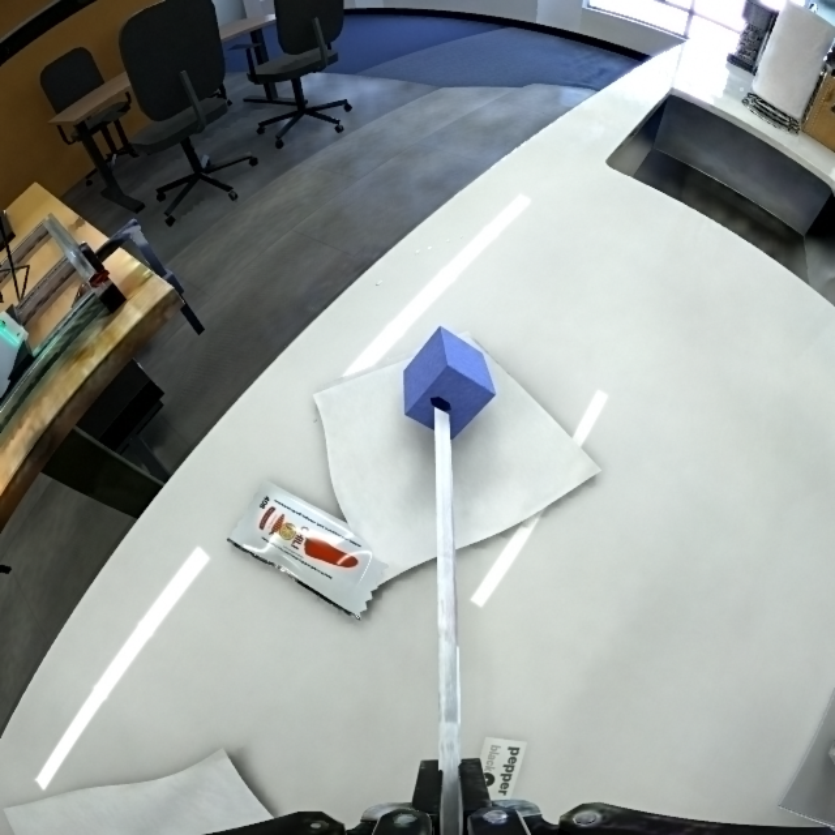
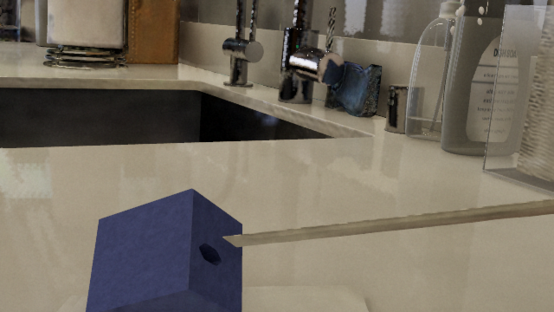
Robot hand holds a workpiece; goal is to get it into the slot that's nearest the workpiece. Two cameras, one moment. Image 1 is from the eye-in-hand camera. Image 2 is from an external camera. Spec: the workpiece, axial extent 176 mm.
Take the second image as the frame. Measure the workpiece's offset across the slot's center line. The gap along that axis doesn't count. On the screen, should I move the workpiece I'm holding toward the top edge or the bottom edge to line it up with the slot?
bottom

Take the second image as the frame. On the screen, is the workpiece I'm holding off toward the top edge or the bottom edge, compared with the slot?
top

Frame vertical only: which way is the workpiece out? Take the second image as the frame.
Toward the top

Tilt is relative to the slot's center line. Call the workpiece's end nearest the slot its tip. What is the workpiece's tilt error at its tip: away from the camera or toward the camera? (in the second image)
The tip is off by 2° away from the camera.

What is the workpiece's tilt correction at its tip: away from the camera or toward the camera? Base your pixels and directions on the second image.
The tip needs 2° toward the camera.

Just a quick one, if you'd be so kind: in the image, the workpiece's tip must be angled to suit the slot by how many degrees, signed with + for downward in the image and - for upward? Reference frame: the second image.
+8°

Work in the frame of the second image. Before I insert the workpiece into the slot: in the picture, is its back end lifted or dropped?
Dropped
